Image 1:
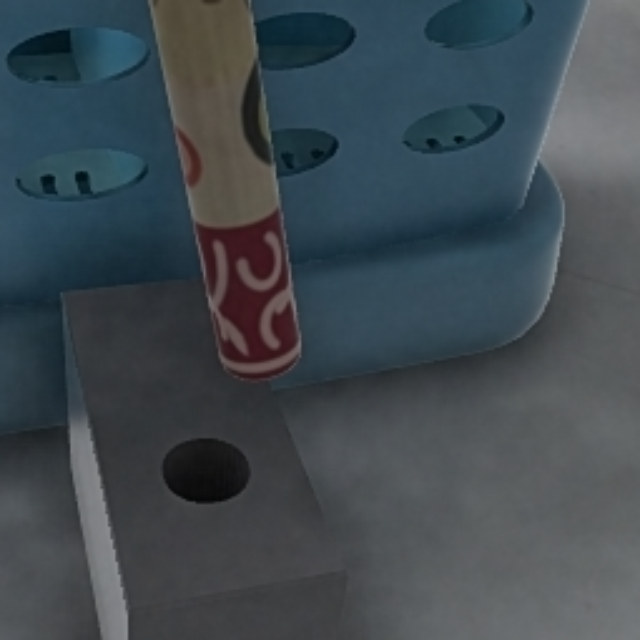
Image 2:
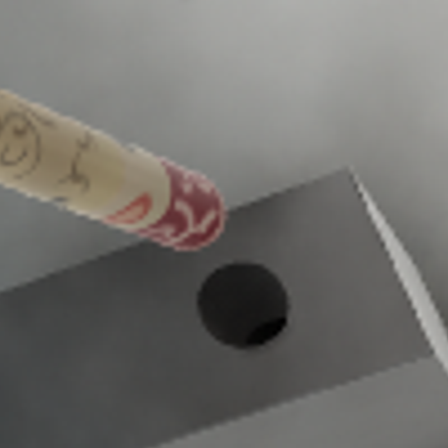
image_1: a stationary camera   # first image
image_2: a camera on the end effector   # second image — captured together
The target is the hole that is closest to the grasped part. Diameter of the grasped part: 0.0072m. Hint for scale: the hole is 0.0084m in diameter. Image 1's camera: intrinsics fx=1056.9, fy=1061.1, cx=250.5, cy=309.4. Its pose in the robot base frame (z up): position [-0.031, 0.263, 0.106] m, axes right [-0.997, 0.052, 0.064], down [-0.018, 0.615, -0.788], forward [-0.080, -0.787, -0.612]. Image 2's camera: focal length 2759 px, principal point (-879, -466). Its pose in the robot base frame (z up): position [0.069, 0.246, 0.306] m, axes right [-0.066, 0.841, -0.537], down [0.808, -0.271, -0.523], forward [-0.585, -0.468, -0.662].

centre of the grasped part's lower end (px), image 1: (262, 362)
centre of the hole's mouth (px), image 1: (206, 469)
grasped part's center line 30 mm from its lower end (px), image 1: (205, 31)
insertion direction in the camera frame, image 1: [-0.06, 0.79, 0.61]
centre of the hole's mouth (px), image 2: (242, 304)
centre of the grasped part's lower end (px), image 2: (190, 212)
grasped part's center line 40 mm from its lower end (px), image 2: (25, 147)
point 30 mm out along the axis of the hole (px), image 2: (153, 191)
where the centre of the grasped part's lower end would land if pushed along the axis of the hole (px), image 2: (228, 260)
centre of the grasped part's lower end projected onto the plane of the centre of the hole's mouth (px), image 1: (252, 465)

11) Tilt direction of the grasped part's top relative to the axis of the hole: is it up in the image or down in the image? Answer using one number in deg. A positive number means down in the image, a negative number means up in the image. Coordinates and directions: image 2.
11

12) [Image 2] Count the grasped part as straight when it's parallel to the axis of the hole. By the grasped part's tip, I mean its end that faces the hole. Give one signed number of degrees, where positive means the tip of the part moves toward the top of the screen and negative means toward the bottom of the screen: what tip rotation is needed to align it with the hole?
-11

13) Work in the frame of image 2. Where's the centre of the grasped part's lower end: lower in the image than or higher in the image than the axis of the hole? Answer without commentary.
higher

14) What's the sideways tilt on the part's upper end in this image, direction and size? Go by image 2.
Left, 7°

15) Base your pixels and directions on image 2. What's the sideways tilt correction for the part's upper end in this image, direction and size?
Right, 7°

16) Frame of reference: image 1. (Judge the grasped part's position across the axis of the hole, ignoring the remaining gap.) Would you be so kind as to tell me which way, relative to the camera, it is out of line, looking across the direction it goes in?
Away from the camera

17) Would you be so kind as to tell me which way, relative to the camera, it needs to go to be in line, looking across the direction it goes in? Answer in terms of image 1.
Toward the camera

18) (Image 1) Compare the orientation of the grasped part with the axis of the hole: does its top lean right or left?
left

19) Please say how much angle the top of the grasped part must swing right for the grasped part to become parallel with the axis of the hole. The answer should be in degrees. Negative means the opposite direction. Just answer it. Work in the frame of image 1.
12
